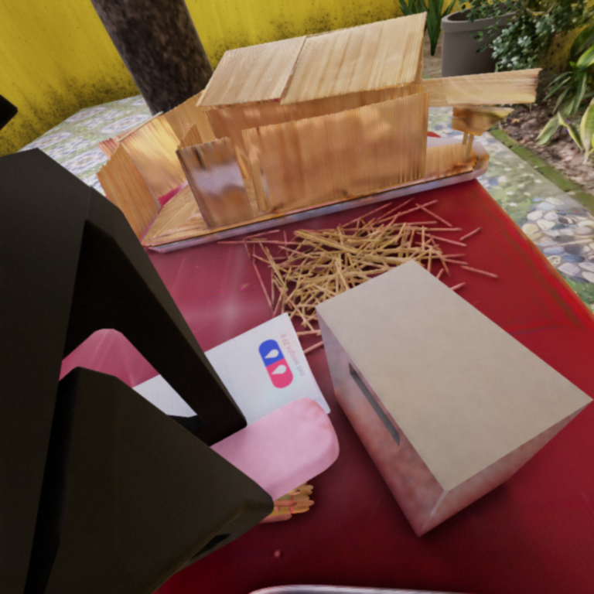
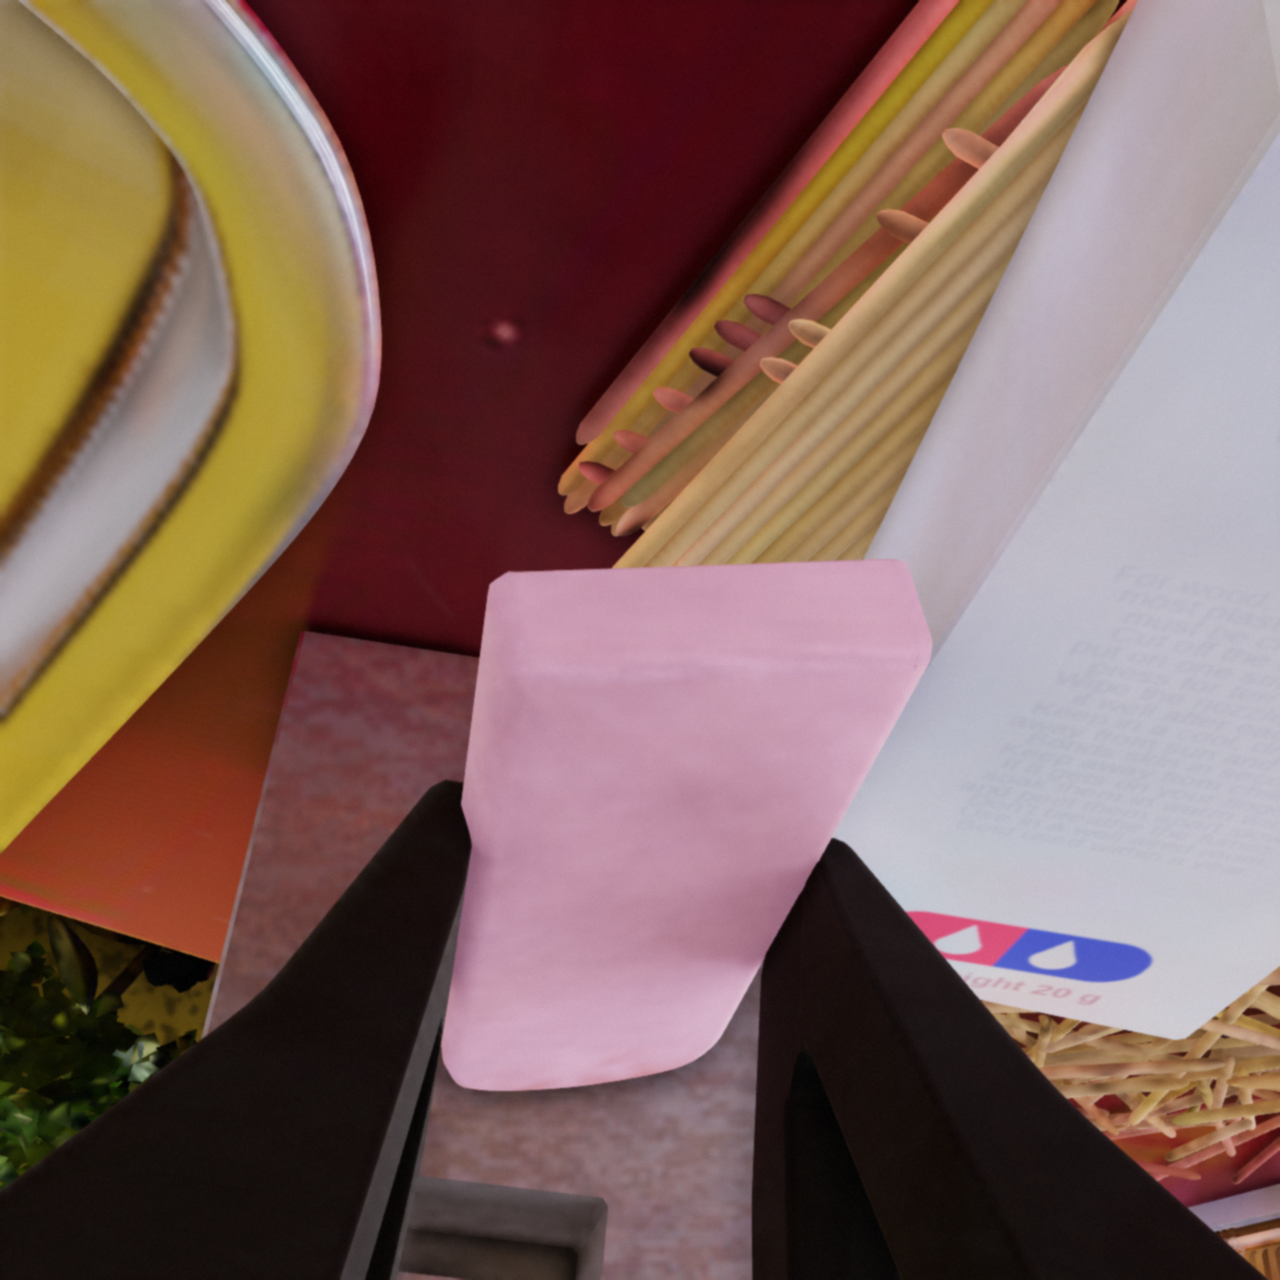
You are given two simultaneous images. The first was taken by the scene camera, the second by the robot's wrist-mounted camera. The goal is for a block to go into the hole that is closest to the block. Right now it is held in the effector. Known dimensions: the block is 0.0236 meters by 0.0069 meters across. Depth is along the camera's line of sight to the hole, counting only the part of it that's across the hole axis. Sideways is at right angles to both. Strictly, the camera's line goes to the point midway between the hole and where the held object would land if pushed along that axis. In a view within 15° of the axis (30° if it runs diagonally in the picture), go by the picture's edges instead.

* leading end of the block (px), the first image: [329, 419]
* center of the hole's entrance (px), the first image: [371, 400]
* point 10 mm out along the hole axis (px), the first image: [340, 417]
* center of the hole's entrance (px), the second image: [466, 1229]
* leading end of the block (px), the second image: [569, 1053]
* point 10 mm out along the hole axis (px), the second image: [475, 1202]
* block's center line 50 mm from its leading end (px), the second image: [666, 767]
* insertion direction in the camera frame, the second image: [-0.16, 0.54, 0.82]
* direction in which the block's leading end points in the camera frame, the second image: [-0.16, 0.57, 0.81]
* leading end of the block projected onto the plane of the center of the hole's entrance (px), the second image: [553, 1093]
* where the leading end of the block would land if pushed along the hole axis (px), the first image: [361, 402]

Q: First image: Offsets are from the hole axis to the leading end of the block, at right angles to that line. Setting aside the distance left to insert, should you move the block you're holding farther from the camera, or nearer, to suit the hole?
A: Nearer

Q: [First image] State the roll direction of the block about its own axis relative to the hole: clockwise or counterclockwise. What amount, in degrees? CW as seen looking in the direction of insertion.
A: counterclockwise, 14°

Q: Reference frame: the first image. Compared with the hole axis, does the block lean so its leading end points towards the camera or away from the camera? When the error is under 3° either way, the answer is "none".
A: none

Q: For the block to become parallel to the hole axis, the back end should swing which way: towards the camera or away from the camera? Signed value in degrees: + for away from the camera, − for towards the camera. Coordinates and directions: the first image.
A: -1

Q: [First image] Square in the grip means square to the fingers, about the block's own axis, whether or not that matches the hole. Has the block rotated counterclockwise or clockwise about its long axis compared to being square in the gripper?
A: counterclockwise

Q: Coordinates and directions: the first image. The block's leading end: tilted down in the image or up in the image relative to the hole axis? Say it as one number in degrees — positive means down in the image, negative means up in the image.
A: -1

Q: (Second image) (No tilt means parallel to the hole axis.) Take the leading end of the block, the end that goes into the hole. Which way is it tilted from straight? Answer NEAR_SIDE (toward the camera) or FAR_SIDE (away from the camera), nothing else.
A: NEAR_SIDE
